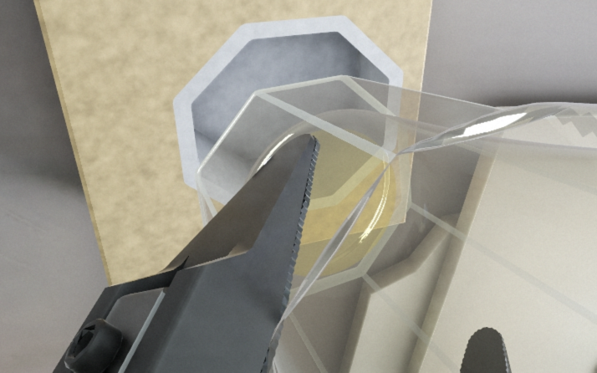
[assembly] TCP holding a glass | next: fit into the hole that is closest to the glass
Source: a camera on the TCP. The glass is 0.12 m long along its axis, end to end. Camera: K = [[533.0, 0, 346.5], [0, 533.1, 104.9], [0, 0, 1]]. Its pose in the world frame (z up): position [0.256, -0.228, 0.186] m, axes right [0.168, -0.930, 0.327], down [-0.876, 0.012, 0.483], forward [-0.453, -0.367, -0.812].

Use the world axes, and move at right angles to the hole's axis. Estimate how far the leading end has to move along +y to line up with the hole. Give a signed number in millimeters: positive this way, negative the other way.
-4.1

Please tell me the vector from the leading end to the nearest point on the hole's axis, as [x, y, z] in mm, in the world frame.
[0.4, -4.1, 0.0]

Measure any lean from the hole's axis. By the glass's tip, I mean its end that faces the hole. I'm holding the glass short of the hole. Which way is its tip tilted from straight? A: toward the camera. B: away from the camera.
B

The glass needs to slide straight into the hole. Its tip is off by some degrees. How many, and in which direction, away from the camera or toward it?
14 degrees, away from the camera.

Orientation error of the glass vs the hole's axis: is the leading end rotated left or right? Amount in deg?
Left, 12 deg

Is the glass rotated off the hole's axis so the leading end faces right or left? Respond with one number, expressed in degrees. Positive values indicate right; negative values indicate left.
-12

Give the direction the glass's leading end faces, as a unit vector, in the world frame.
[-0.31, 0.08, -0.95]

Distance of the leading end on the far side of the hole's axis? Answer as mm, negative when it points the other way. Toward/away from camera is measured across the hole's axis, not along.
-1.5

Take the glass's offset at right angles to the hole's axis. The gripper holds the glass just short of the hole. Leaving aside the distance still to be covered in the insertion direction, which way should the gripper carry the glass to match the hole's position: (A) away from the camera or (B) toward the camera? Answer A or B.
A
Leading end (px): [310, 187]
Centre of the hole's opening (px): [296, 126]
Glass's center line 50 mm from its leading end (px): [409, 273]
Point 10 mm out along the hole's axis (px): [304, 143]
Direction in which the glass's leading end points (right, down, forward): [-0.43, -0.19, 0.88]
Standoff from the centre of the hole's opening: 31.5 mm
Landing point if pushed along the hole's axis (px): [283, 127]
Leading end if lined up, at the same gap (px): [325, 185]
